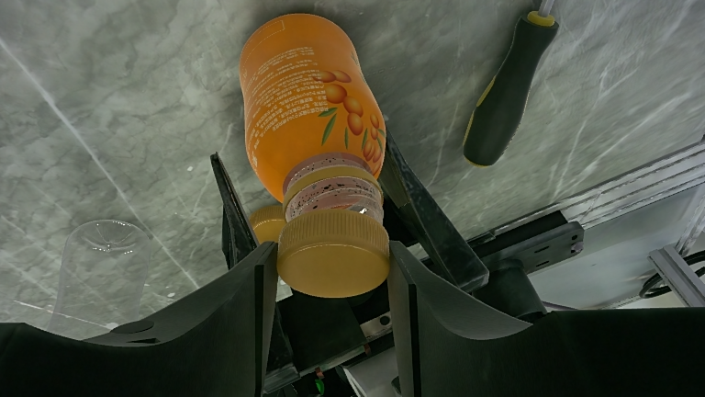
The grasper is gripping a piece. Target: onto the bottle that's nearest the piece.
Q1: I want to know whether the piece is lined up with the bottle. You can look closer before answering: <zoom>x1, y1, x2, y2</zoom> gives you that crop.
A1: <zoom>210, 80, 430, 300</zoom>
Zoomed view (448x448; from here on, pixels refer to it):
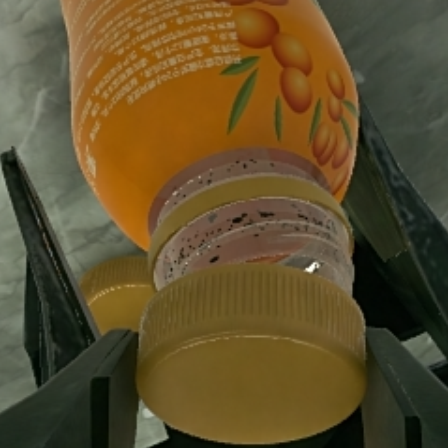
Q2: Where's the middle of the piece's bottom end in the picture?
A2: (253, 331)
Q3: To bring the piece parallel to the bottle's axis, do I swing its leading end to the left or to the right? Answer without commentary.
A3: Left
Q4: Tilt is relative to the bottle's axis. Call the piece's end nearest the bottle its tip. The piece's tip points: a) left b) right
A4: b
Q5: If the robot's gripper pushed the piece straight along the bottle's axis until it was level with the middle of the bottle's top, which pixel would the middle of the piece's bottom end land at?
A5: (247, 307)
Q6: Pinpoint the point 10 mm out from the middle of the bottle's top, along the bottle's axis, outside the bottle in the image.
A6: (276, 353)
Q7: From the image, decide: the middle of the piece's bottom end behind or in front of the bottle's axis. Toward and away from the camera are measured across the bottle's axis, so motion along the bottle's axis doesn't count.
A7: In front
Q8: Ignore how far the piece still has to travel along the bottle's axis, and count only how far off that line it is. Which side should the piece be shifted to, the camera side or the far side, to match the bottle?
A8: The far side, 1.9 mm.
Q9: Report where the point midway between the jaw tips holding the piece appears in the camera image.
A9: (253, 324)
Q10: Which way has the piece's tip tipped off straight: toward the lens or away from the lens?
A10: Away from the lens, by 3°.
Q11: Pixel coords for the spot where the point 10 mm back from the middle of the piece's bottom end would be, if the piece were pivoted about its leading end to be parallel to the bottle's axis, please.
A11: (264, 379)
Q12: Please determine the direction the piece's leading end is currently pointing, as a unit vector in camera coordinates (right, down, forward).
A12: [-0.02, -0.76, 0.65]
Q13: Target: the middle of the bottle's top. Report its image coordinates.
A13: (264, 308)
